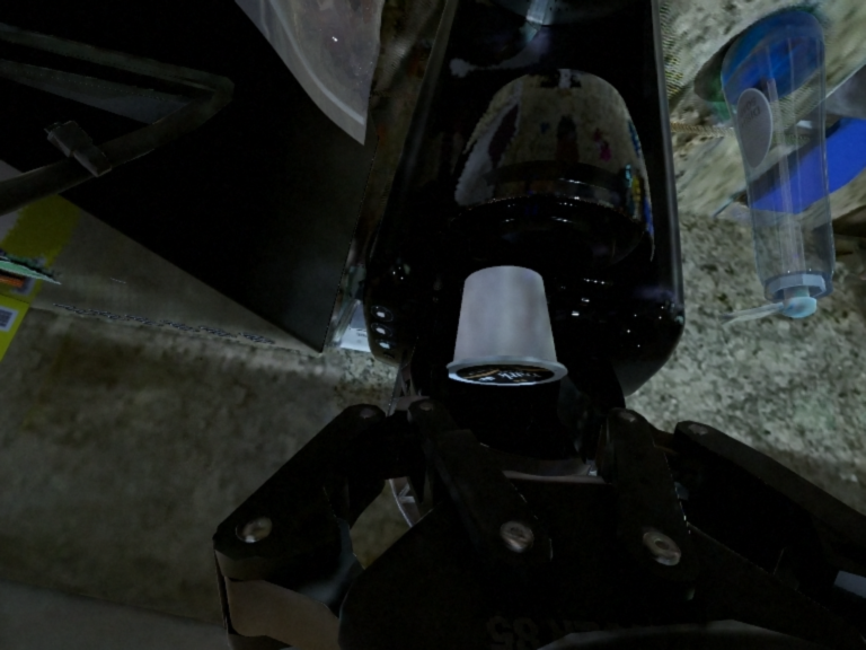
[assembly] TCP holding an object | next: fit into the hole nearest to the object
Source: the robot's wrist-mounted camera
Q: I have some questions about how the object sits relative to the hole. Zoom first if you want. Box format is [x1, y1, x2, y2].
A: [440, 160, 690, 410]
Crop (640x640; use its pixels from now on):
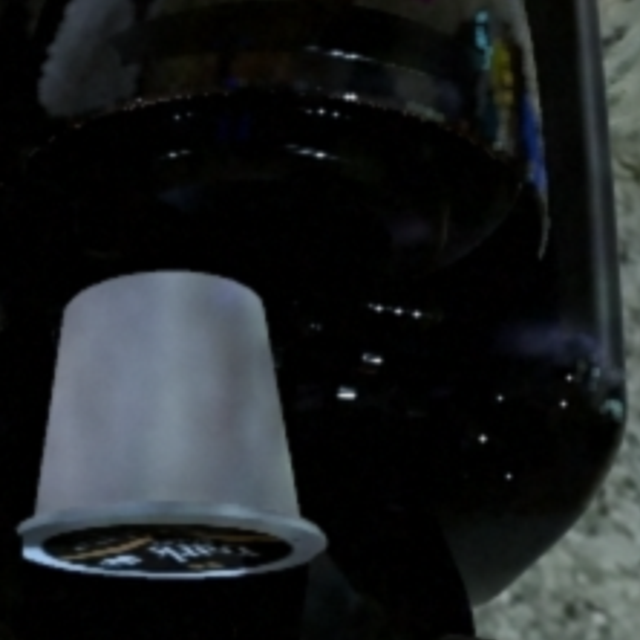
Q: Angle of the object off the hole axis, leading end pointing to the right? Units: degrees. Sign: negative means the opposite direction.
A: -7
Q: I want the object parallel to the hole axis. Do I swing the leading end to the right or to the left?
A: Right
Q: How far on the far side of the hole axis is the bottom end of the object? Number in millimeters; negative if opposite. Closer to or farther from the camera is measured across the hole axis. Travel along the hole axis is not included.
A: 4
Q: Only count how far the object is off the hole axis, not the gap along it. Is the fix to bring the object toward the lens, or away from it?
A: Toward the lens, 4 mm.
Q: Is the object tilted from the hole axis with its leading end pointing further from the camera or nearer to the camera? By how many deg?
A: Further, 1 degree
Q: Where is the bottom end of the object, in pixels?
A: x=161, y=317
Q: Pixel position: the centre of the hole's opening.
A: x=249, y=250
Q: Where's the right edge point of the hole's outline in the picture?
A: x=387, y=260
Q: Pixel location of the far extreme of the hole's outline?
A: x=238, y=305
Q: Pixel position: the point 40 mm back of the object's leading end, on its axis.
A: x=164, y=532
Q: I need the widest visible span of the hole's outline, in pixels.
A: 270 px
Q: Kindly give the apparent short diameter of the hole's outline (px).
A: 126 px
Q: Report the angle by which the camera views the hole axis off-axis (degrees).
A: 62 degrees
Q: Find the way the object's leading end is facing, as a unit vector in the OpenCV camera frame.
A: [0.05, -0.95, 0.32]
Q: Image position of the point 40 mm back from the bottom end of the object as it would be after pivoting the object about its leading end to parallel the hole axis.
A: x=135, y=531
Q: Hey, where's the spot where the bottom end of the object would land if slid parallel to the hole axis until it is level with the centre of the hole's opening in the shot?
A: x=169, y=255
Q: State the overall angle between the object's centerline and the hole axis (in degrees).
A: 7 degrees
